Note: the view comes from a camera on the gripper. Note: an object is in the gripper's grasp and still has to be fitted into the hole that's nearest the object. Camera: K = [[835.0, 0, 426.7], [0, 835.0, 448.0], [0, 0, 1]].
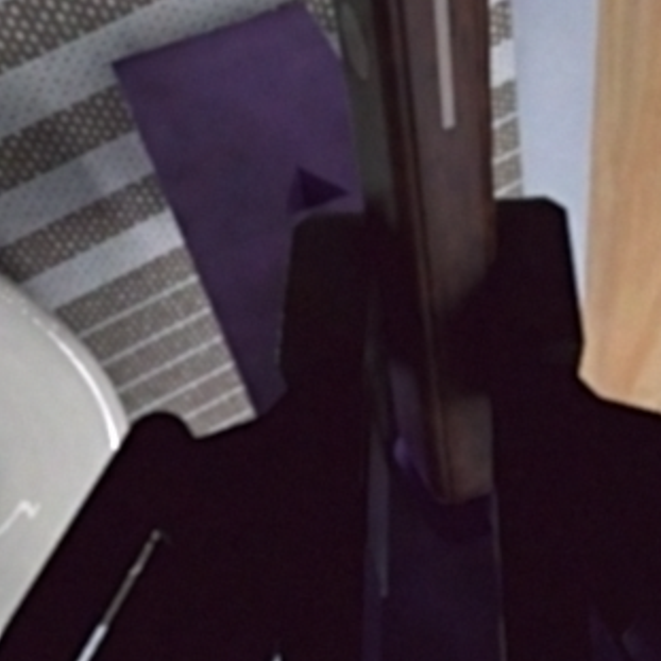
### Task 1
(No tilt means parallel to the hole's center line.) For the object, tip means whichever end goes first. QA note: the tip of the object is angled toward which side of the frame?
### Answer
Right

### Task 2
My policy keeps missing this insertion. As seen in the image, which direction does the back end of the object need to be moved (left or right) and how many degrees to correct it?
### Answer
Right, 2 degrees

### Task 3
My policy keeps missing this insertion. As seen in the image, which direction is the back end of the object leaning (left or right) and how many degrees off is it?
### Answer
Left, 2 degrees

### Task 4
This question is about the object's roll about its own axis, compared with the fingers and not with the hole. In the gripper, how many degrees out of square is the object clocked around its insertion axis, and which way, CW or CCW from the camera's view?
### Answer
24° CCW

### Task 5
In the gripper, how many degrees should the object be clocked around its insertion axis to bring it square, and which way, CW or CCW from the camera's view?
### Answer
24° CW

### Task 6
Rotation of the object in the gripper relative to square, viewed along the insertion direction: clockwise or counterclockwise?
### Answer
Counterclockwise

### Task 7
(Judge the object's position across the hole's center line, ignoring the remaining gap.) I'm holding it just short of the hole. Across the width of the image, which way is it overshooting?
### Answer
To the left.

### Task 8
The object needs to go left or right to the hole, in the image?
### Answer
Right

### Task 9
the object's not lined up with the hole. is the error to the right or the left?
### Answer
to the left

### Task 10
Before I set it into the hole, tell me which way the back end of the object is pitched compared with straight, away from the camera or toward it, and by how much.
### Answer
Away from the camera by 8°

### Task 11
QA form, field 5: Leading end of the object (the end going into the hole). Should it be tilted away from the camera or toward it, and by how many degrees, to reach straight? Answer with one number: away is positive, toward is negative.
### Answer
8°
